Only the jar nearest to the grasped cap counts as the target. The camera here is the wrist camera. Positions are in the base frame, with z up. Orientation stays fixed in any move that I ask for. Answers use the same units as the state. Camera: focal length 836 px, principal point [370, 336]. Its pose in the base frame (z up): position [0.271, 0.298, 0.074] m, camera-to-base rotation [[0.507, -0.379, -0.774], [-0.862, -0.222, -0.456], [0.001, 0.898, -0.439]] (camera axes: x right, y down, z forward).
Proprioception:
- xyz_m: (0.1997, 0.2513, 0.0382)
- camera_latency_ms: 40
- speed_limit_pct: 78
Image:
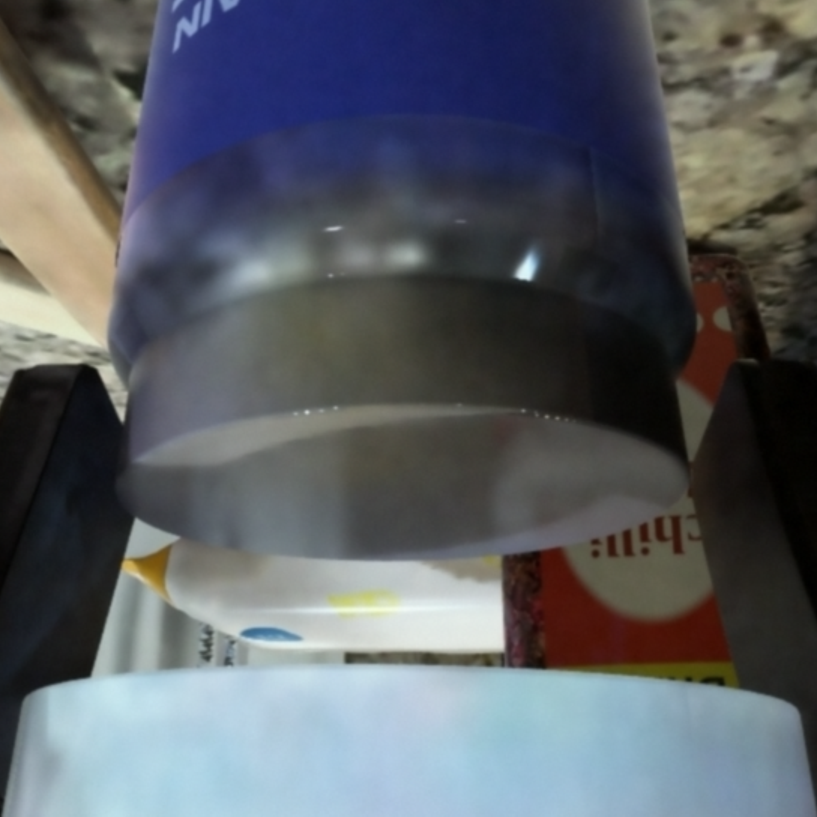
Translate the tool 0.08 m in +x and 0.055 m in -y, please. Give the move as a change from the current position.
(0.0800, -0.0550, 0.0000)
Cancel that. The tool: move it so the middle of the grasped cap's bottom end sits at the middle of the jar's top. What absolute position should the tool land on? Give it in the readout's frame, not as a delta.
(0.1972, 0.2498, 0.0186)
